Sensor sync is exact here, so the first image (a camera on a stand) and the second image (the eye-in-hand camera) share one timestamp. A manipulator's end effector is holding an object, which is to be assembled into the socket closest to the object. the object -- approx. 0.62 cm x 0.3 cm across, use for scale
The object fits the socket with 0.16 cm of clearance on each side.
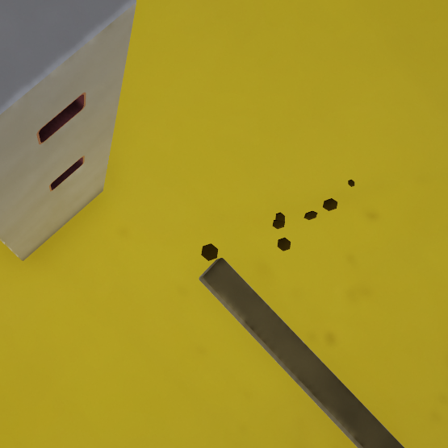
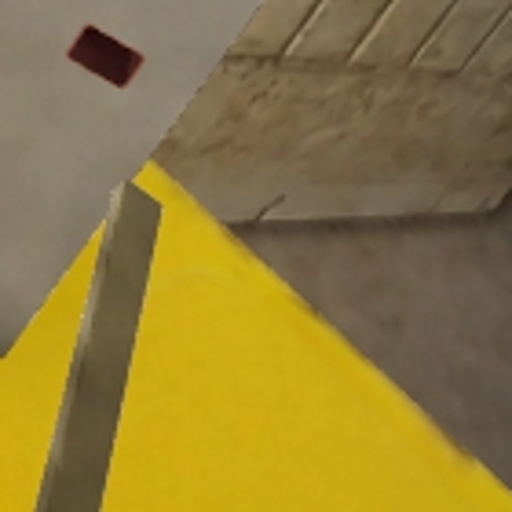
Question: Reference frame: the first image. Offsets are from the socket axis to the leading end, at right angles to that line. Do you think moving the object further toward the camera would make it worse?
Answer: Yes
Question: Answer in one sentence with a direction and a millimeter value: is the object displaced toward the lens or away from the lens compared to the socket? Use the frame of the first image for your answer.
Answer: It is displaced 2.0 mm toward the lens.
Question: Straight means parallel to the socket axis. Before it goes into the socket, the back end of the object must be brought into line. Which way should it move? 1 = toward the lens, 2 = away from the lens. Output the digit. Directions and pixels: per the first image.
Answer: 1
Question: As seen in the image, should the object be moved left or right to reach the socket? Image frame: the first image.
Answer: Left
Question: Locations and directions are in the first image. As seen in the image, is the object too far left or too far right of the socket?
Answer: Too far right
